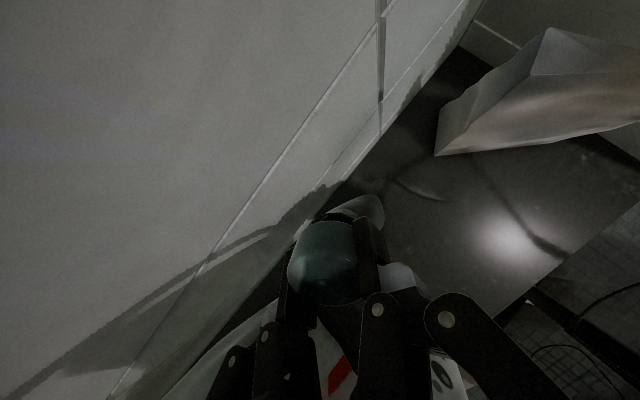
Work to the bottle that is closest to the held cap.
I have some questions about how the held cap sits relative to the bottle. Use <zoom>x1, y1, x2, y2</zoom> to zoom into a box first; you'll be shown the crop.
<zoom>250, 190, 380, 320</zoom>
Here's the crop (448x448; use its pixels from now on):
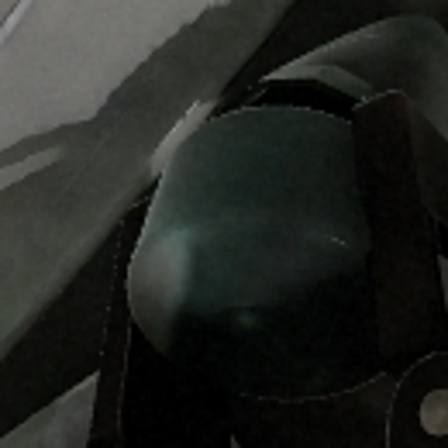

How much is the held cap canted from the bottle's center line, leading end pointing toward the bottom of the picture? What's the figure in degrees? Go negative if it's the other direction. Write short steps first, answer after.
Leading end at (282, 194)
20 mm back along its center line: (262, 301)
If it were straight, that would be at (248, 239)
The difference has a component of 67.4 px toward the bottom of the picture
At about 7.54 px/mm, that's 67.4 / 7.54 = 8.9 mm
Its back end leans asin(8.9 / 20) = 26° that way, so its leading end points toward the top of the picture
Answer: -26

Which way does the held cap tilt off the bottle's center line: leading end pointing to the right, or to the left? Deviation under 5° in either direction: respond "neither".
neither
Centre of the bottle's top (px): (295, 176)
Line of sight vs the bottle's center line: 19°
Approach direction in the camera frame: [0.26, -0.08, 0.96]
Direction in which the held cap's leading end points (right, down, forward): [0.17, -0.52, 0.84]
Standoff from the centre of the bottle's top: 9.7 mm
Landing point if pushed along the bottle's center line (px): (294, 177)
